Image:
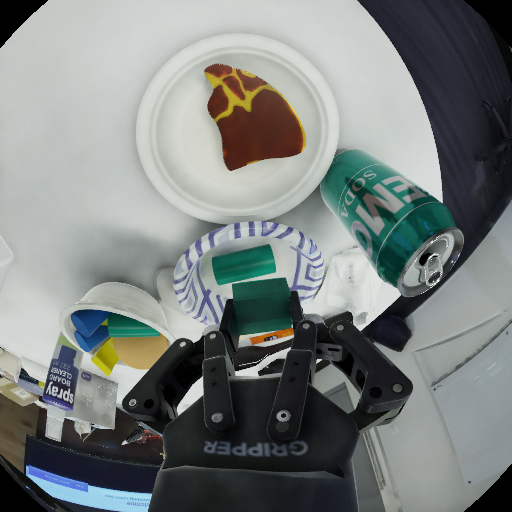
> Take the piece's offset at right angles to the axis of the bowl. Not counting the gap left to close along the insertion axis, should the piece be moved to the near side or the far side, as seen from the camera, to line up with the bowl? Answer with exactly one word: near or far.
far

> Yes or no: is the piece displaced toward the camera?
Yes

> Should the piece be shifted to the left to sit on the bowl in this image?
Yes

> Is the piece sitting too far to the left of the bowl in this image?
No

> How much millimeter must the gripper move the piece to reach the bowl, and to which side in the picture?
5.4 mm to the left

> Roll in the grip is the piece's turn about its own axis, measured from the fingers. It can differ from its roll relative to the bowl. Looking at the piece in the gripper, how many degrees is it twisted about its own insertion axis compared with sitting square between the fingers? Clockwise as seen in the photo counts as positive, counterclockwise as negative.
8.6°

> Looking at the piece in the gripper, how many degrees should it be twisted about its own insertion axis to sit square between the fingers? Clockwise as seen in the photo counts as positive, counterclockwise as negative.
-8.6°

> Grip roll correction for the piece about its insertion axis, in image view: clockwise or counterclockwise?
counterclockwise
